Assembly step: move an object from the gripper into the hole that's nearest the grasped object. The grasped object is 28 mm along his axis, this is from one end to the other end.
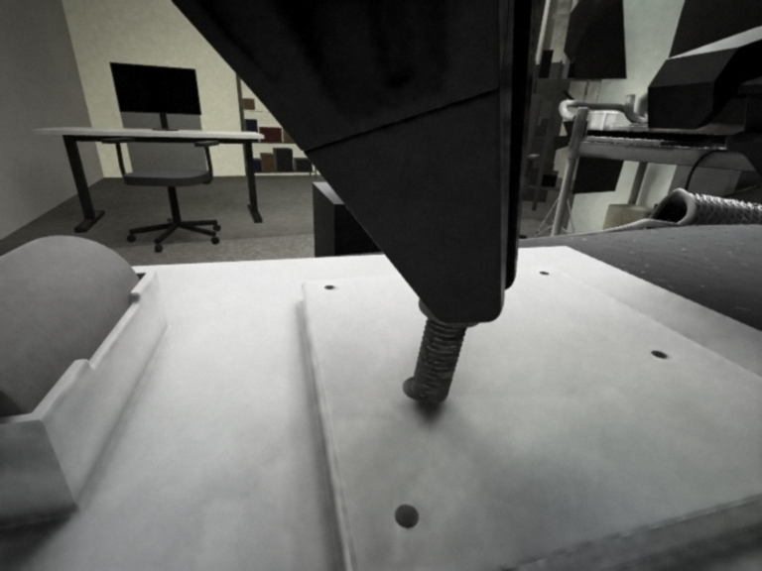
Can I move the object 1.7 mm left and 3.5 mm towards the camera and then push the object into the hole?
No. That move goes the wrong way. Swing the object's top 6.6 deg left, pivoting on its leading end. Move the object 1.7 mm left and 3.5 mm away from the camera. Then slide it straight in.
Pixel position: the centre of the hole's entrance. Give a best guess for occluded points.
(421, 387)
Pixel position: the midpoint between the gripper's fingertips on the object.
(476, 301)
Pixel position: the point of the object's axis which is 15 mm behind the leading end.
(443, 334)
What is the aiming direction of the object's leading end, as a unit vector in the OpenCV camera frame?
[-0.15, 0.90, 0.42]
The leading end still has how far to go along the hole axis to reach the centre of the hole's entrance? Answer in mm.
2.0 mm
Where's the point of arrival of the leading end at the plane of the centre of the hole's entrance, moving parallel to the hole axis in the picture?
(428, 398)
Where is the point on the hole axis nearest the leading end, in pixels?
(422, 380)
